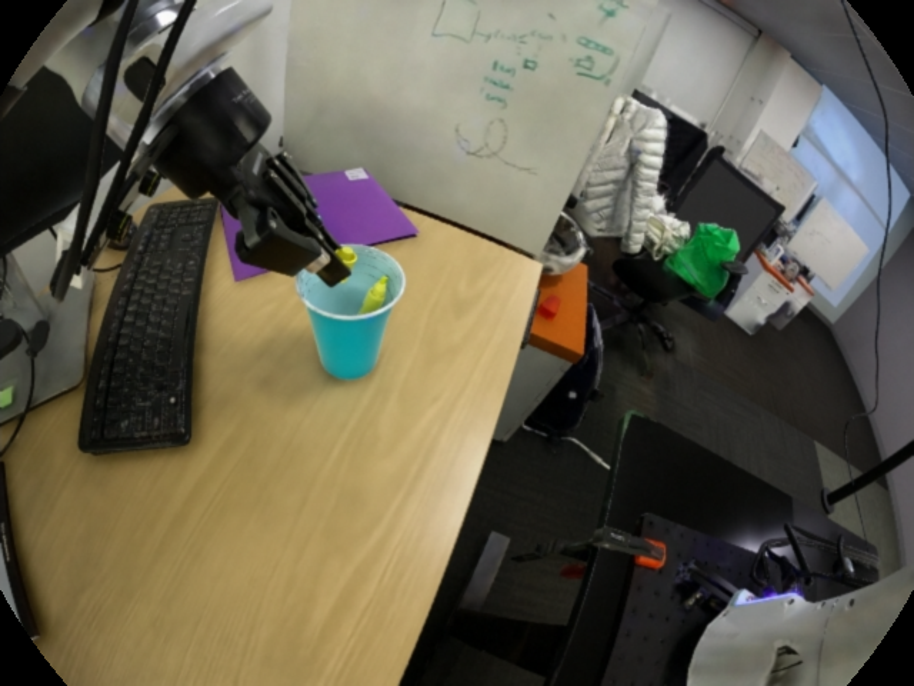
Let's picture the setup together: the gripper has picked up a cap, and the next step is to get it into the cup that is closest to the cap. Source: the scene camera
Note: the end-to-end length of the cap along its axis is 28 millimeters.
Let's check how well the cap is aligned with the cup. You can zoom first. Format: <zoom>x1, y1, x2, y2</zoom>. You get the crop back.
<zoom>240, 160, 480, 400</zoom>
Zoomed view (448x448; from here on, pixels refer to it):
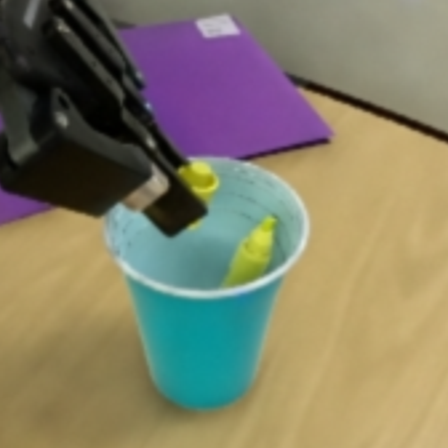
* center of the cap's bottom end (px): x=185, y=218
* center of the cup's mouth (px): x=206, y=216
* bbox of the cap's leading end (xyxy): [169, 207, 201, 228]
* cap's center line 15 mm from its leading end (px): x=193, y=191
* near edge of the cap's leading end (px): x=185, y=228
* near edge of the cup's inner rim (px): x=206, y=290
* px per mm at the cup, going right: 2.1
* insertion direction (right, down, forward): [-0.23, 0.61, 0.76]
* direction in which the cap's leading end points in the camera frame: [-0.42, 0.66, 0.62]
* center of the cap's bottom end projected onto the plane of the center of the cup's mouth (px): x=185, y=230
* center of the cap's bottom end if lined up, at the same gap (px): x=206, y=204
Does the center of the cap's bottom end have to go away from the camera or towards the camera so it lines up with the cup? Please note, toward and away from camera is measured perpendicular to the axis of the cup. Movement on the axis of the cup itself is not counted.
away
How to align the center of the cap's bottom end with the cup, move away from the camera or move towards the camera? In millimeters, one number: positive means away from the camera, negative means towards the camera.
9.1
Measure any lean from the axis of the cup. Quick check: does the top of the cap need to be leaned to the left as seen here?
Yes.
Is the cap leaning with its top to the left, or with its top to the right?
Top to the right
